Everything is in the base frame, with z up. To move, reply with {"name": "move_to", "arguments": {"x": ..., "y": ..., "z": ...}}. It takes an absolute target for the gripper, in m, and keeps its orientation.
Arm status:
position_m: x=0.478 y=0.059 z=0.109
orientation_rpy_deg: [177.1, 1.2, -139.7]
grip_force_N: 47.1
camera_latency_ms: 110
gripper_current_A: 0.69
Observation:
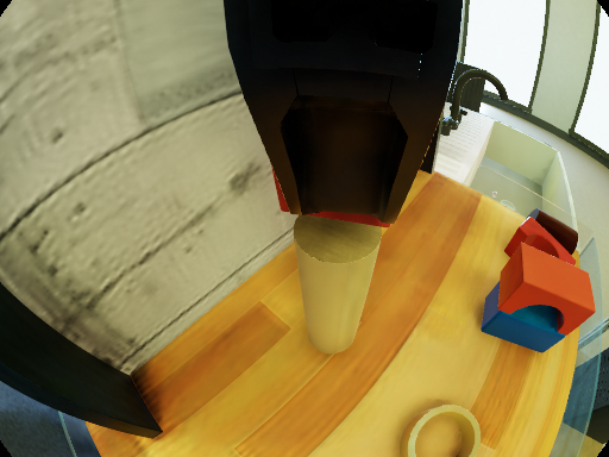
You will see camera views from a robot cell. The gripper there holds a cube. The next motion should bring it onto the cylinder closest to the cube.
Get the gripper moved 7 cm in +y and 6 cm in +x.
{"name": "move_to", "arguments": {"x": 0.538, "y": 0.129, "z": 0.109}}
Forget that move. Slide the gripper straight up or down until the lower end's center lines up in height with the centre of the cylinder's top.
{"name": "move_to", "arguments": {"x": 0.478, "y": 0.059, "z": 0.095}}
